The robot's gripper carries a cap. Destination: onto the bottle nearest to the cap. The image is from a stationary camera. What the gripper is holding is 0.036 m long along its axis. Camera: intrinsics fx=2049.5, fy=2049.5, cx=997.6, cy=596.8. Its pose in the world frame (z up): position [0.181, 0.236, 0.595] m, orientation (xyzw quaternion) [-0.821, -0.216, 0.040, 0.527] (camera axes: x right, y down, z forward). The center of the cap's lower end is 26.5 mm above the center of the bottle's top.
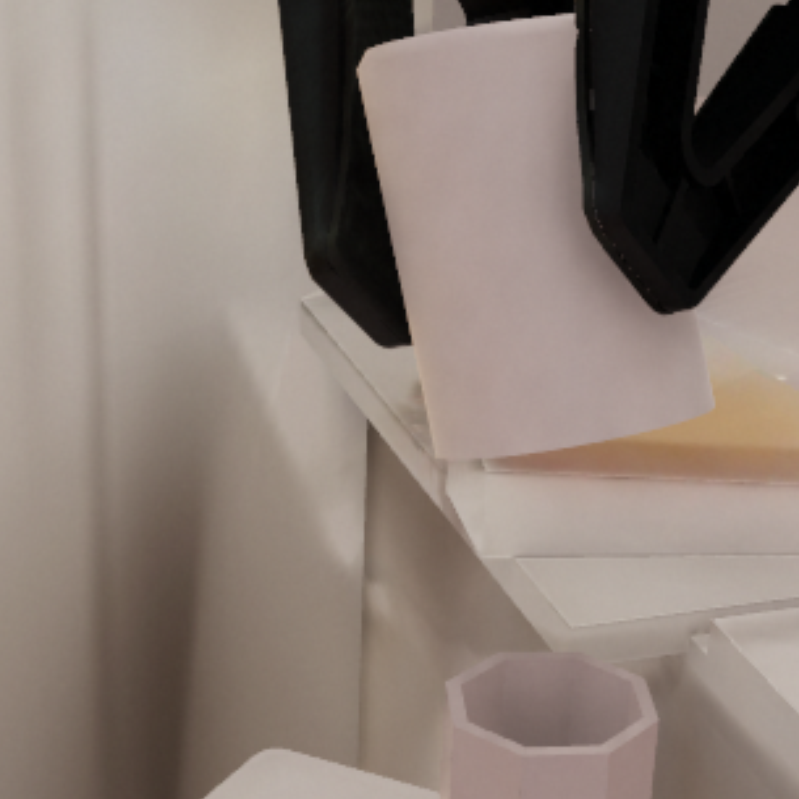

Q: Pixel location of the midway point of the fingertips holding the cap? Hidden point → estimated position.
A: (505, 263)
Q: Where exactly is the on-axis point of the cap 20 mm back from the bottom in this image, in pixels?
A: (533, 214)
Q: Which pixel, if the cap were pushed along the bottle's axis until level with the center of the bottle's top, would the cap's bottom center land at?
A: (557, 676)
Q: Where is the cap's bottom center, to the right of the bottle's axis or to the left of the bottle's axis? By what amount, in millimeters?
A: 0 mm
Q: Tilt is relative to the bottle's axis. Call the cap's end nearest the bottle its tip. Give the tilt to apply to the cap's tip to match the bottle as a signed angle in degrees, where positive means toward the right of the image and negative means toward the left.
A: -15.5°
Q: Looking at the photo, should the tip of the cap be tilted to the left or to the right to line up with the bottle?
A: To the left.
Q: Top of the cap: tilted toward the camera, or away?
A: Away
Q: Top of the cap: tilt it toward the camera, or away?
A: Toward
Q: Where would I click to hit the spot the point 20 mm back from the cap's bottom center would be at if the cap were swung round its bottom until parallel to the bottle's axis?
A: (593, 223)
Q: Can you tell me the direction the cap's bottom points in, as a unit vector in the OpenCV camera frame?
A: [0.15, 0.96, 0.22]
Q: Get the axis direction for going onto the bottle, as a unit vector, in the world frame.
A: [0.00, 0.00, -1.00]
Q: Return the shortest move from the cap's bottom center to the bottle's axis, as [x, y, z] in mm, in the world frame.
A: [2.4, -4.3, 0.0]
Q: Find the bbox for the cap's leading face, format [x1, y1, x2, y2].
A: [436, 402, 714, 460]
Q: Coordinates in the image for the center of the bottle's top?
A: (552, 701)
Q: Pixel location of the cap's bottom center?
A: (576, 429)
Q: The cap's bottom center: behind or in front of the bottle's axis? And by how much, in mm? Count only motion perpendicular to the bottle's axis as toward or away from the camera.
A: 5 mm behind
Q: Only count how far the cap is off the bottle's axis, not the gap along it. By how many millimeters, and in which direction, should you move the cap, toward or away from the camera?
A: 5 mm toward the camera
